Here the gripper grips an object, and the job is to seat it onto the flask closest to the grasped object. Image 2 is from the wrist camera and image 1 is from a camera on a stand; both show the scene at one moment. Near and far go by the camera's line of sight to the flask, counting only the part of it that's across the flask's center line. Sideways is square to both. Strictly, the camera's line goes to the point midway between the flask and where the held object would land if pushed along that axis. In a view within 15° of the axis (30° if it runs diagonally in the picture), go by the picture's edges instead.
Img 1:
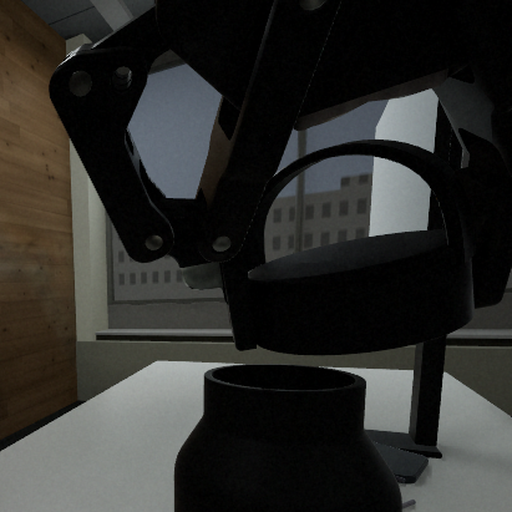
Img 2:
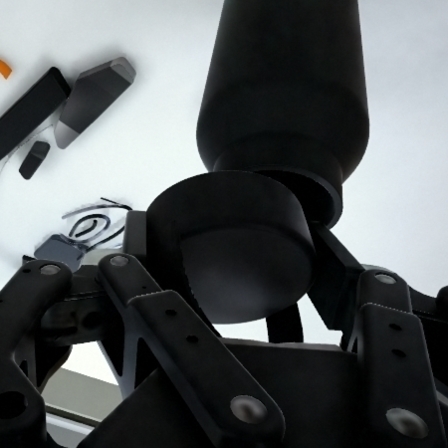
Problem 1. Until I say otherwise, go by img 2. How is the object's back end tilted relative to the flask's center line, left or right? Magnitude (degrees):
Right, 12°
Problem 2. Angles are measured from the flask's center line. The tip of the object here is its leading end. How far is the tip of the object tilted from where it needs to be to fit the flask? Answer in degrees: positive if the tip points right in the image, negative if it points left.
-12°
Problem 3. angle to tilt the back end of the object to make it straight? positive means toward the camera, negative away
-7°
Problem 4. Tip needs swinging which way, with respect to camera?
Toward the camera.
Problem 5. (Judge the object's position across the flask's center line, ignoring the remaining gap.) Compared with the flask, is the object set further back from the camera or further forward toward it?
Further forward
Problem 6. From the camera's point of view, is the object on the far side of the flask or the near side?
The near side
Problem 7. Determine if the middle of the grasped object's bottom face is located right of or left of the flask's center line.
Left
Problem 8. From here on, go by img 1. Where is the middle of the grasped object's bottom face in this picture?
[349, 324]
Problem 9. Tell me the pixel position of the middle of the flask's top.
[278, 375]
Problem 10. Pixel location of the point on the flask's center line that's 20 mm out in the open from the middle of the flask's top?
[280, 321]
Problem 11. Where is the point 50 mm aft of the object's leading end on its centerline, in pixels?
[331, 172]
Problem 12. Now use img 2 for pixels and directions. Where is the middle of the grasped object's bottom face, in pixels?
[220, 229]
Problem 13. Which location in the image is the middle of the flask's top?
[272, 208]
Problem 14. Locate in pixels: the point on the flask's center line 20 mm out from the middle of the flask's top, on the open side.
[269, 250]
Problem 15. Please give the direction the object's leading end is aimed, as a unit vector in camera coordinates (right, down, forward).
[0.04, -0.71, 0.70]
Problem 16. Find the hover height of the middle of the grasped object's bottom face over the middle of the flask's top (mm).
19.0 mm
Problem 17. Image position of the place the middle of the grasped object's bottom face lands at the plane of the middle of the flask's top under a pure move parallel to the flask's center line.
[226, 191]
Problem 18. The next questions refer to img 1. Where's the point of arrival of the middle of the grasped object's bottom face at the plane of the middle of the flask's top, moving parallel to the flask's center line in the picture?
[346, 379]
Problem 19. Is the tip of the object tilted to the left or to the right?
The tip is tilted to the right.
